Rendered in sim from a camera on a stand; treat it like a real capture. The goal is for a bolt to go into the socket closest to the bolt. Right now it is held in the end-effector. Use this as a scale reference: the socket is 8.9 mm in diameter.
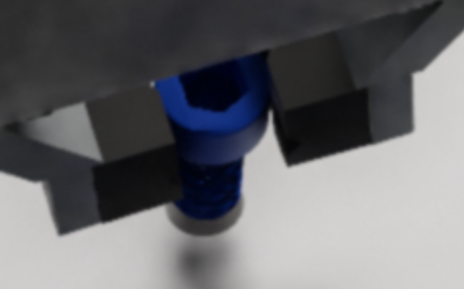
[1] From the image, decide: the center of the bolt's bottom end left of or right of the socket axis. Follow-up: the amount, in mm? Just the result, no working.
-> right, 0.2 mm
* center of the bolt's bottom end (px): (205, 189)

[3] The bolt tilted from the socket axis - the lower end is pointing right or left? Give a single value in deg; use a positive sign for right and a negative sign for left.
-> -3
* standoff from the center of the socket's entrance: 4.9 mm

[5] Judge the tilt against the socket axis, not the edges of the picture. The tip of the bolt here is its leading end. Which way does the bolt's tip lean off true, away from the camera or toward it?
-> Away

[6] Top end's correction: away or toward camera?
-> away
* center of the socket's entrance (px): (204, 203)
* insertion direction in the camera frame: [0.01, 0.55, 0.83]
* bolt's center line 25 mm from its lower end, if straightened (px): (199, 54)
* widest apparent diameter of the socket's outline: 78 px
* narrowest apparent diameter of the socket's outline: 63 px
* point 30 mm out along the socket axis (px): (197, 43)
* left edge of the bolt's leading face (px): (169, 190)
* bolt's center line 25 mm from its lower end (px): (212, 94)

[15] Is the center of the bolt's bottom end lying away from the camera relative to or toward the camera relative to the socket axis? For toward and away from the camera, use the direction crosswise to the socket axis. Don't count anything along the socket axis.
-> toward

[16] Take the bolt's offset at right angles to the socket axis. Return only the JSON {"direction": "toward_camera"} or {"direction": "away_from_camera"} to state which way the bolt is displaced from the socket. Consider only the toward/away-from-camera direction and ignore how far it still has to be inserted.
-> {"direction": "toward_camera"}
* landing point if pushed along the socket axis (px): (206, 214)
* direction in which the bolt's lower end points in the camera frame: [-0.05, 0.37, 0.93]
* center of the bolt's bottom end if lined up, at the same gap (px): (203, 178)
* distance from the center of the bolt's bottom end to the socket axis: 1.6 mm
